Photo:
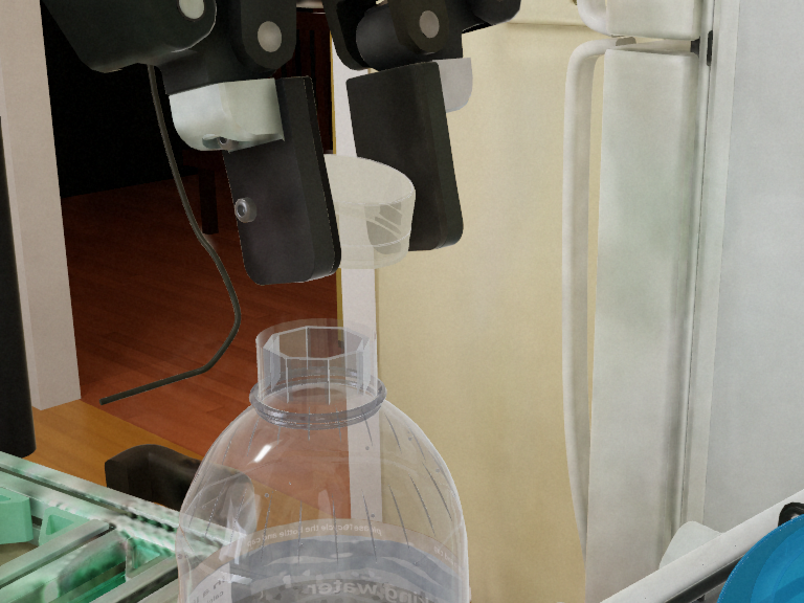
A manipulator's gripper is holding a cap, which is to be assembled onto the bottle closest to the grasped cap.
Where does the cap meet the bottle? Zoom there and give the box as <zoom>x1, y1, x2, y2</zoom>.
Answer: <zoom>180, 110, 450, 380</zoom>
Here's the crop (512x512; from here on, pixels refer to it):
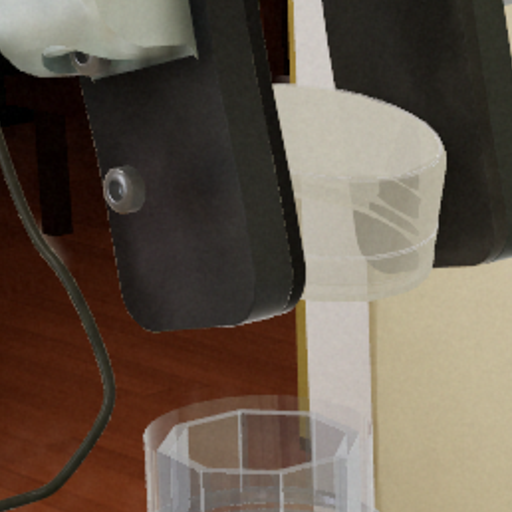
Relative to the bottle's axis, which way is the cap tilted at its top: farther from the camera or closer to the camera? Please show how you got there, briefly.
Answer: If it were straight, the cap would be seen about 75° from end-on
It's seen about 66° from end-on
Its top leans 75 - 66 = 9° closer to the camera, so its bottom points farther from the camera
Final answer: Closer
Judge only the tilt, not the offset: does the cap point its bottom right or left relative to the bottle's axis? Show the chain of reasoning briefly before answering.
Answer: Bottom at (304, 244)
10 mm back along its center line: (318, 158)
If it were straight, that would be at (302, 152)
The difference has a component of 15.5 px right
At about 9.55 px/mm, that's 15.5 / 9.55 = 1.6 mm
Its top leans asin(1.6 / 10) = 9° that way, so its bottom points left
Final answer: Left
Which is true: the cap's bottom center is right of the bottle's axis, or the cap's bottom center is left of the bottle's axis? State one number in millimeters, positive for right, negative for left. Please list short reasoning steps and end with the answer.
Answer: Bottom at (304, 244), bottle at (258, 441)
Gap along the axis ≈ 21.3 mm
Pushed straight on, it lands at (309, 433)
Its miss has a component of 51.3 px right
Scale that way ≈ 9.22 px/mm
Offset = 51.3 / 9.22 = 5.6 mm
Final answer: 5.6
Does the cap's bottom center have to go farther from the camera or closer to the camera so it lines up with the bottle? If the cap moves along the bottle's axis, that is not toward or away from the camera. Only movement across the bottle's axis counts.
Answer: Closer
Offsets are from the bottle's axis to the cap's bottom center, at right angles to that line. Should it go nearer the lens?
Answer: Yes
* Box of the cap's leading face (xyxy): [175, 190, 432, 303]
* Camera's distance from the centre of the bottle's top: 25.7 cm
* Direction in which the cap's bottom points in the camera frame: [-0.16, 0.88, 0.44]
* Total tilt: 13°
